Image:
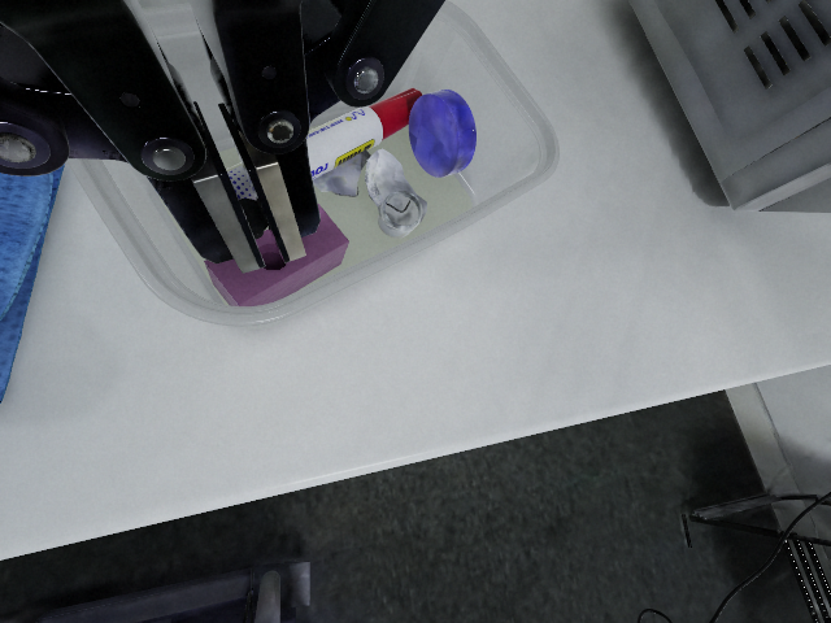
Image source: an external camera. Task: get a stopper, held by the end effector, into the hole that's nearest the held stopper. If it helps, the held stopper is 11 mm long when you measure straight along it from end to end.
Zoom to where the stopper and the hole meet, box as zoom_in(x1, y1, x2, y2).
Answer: zoom_in(210, 150, 340, 280)
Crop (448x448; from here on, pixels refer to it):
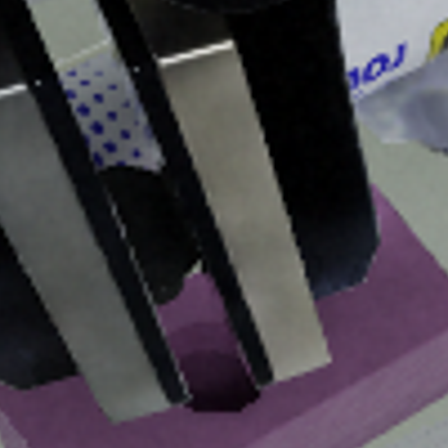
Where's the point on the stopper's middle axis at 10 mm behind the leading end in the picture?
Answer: [133, 225]
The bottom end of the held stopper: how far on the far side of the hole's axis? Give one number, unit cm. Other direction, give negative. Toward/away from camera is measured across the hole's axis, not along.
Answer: -0.12
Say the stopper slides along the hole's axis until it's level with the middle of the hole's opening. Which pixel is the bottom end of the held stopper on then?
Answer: [160, 377]
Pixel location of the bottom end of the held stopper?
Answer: [150, 281]
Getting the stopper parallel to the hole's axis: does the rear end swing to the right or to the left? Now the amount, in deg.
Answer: right, 5°
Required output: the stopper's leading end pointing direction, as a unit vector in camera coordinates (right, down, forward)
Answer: [-0.26, 0.27, 0.93]
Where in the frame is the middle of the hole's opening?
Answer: [212, 367]
